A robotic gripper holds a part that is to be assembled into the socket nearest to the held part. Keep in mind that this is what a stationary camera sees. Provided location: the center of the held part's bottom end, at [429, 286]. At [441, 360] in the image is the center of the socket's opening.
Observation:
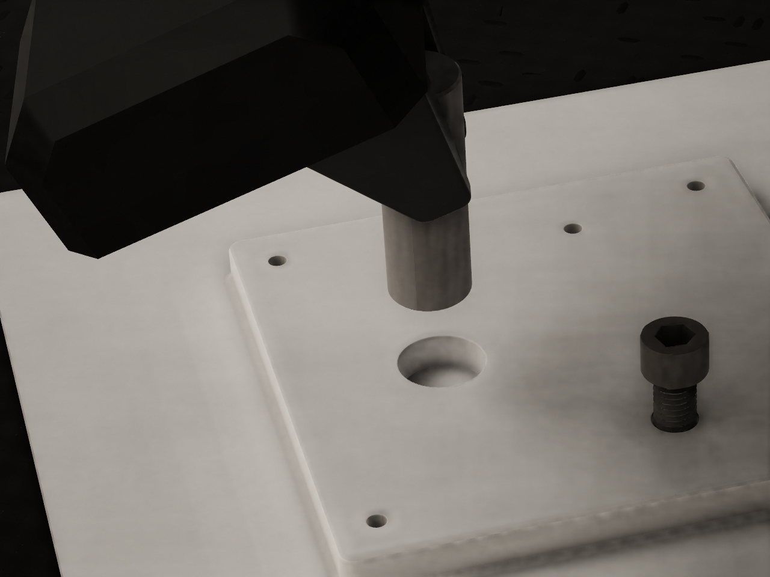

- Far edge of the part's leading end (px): [428, 260]
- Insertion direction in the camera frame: [0.06, 0.83, 0.56]
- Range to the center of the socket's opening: 60.3 cm
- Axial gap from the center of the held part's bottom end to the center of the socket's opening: 21.5 mm
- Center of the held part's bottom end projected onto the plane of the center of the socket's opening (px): [435, 378]
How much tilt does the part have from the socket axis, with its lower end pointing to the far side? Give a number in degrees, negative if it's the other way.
5
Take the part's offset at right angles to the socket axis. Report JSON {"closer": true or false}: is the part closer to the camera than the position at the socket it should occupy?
{"closer": true}
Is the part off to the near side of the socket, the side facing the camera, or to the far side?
near
